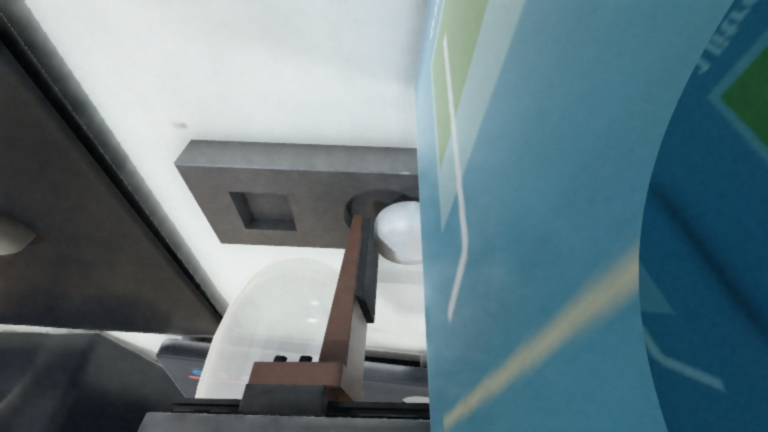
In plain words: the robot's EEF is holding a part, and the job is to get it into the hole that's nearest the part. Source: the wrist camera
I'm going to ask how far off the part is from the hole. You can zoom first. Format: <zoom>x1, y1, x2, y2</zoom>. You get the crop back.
<zoom>310, 110, 530, 330</zoom>
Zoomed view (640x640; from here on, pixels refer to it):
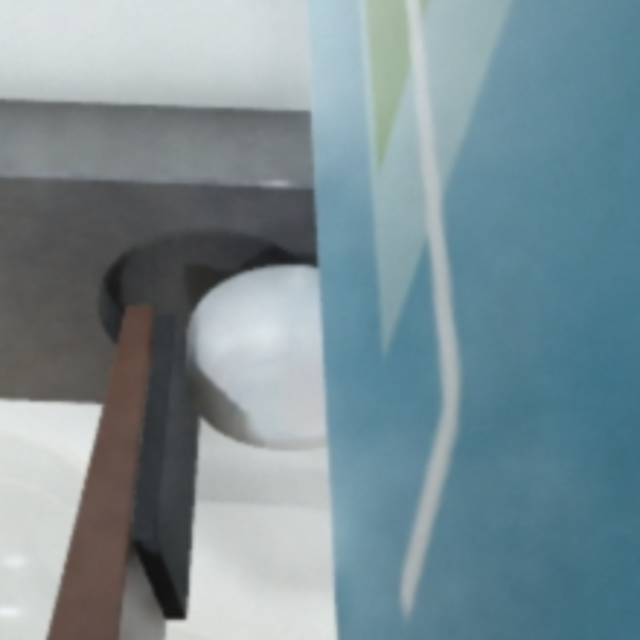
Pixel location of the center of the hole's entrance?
(211, 312)
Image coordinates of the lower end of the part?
(289, 334)
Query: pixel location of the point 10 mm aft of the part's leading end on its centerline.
(289, 385)
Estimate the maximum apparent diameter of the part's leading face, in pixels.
204 px
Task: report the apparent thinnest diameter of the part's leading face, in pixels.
132 px
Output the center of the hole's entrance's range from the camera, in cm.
15.2 cm
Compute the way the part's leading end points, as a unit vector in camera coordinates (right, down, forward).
[0.05, -0.74, 0.67]
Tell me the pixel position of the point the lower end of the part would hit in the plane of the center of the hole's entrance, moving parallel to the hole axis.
(289, 310)
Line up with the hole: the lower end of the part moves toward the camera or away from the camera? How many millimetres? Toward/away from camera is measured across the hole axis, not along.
away, 0.9 mm
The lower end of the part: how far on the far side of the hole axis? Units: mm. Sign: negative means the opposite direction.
-0.9
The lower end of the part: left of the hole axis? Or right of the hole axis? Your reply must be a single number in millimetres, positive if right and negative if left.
12.5
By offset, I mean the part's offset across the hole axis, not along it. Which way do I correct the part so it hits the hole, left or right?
left
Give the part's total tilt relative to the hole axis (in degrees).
0°
